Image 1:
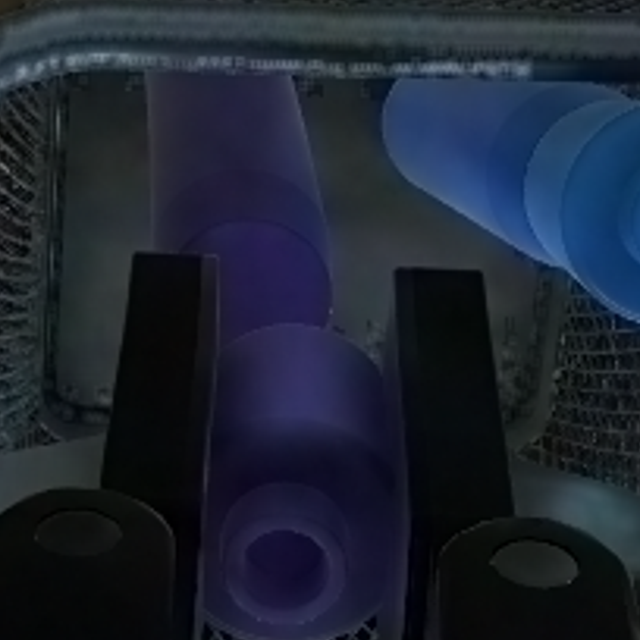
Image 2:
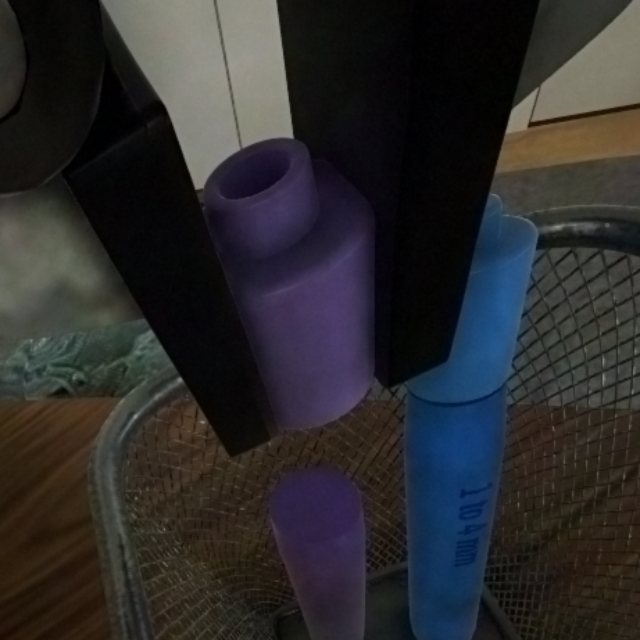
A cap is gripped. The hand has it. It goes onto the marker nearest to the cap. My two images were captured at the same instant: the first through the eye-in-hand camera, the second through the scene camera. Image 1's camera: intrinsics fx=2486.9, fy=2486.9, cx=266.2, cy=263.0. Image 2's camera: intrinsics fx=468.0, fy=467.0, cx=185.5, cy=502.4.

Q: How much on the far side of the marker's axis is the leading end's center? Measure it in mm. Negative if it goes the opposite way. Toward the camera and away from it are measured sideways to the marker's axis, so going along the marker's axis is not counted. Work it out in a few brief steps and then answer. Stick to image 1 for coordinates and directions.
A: Image 1: leading end at [292, 412], marker at [246, 301]
Image 2: leading end at [306, 379], marker at [313, 503]
Let g be the gap along the axis, d the offset away from image 1's camera, and s the offset to the right in image 1
s ≈ 1.9 mm
In image 1 it looks 9.3 mm out along the axis: 0.37 g + 0.93 d - 0.01 s = 9.3
In image 2 it looks 15.6 mm out along the axis: 0.49 g - 0.75 d + 0.44 s = 15.6
Solving: g = 28.3 mm, d = -1.2 mm
=> -1.2
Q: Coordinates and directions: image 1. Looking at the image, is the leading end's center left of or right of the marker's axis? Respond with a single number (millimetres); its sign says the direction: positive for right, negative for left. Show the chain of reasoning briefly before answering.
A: Leading end at [292, 412], marker at [246, 301]
Gap along the axis ≈ 28.2 mm
Pushed straight on, it lands at [265, 285]
Its miss has a component of 21.5 px right
Scale that way ≈ 11.15 px/mm
Offset = 21.5 / 11.15 = 1.9 mm
=> 1.9
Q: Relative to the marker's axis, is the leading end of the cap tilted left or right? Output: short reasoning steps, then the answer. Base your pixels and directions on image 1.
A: Leading end at [292, 412]
20 mm back along its center line: [288, 529]
If it were straight, that would be at [316, 525]
The difference has a component of 28.2 px left
At about 13.99 px/mm, that's 28.2 / 13.99 = 2.0 mm
Its back end leans asin(2.0 / 20) = 6° that way, so its leading end points right
=> Right
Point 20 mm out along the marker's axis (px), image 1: [263, 389]
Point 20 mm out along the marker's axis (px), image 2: [304, 433]
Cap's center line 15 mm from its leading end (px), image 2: [282, 281]
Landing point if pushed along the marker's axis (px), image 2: [319, 493]
